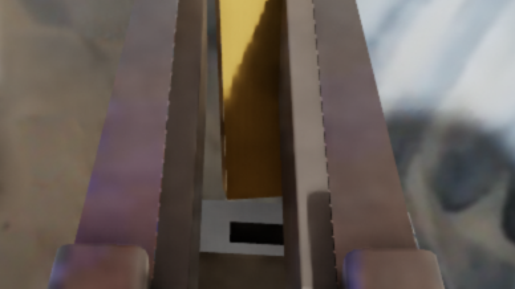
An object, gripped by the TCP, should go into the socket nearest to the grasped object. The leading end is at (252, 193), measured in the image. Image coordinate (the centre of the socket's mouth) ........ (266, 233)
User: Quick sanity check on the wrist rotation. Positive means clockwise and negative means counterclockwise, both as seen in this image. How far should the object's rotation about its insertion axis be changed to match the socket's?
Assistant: 11.5°
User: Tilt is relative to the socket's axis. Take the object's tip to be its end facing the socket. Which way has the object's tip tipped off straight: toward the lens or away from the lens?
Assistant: Toward the lens, by 1.6°.
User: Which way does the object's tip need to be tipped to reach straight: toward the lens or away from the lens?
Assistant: Away from the lens, by 1.6°.
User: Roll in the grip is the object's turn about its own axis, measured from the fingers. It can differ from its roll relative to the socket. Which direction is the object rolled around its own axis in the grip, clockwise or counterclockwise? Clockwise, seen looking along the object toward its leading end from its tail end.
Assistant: counterclockwise
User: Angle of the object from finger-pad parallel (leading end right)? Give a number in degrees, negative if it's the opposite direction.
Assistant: 1.4
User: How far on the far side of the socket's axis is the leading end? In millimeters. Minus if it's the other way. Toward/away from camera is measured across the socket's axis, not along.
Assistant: -3
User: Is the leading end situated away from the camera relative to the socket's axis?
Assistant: no
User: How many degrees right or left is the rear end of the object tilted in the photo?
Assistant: 3.8° left.
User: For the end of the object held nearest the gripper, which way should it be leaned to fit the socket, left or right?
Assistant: right
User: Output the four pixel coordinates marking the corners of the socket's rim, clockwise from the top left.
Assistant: (230, 221), (301, 225), (303, 246), (229, 242)
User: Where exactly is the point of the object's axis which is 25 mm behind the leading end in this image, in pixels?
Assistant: (252, 17)
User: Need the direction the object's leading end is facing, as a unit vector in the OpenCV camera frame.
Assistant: [0.02, 0.89, 0.45]
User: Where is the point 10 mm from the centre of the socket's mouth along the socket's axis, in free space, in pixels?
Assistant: (271, 173)
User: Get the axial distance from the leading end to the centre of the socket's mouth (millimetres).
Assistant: 9 mm
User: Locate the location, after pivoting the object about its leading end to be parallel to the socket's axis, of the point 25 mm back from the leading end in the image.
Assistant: (266, 20)
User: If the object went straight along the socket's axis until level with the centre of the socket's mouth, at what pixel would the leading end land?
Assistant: (249, 245)
